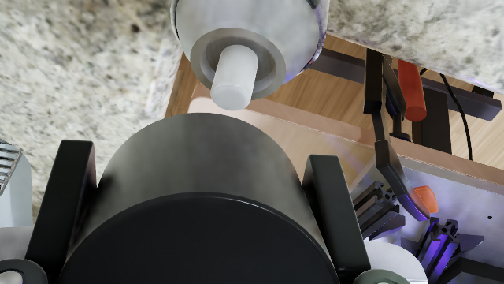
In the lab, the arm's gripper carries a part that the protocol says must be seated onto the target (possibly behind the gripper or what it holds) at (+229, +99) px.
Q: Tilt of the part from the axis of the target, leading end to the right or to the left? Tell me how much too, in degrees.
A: Left, 6°

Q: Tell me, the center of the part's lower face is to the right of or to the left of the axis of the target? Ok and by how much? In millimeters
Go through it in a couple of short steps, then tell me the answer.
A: Leading end at (201, 211), target at (229, 99)
Gap along the axis ≈ 38.9 mm
Pushed straight on, it lands at (228, 99)
Its miss has a component of 0.7 px to the left
Scale that way ≈ 3.43 px/mm
Offset = 0.7 / 3.43 = 0.2 mm
Answer: Left, 0.2 mm

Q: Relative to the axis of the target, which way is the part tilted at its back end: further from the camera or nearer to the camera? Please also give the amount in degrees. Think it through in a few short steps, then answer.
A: If it were straight, the part would be seen about 59° from end-on
It's seen about 26° from end-on
Its back end leans 59 - 26 = 33° nearer to the camera, so its leading end points further from the camera
Answer: Nearer, 33°
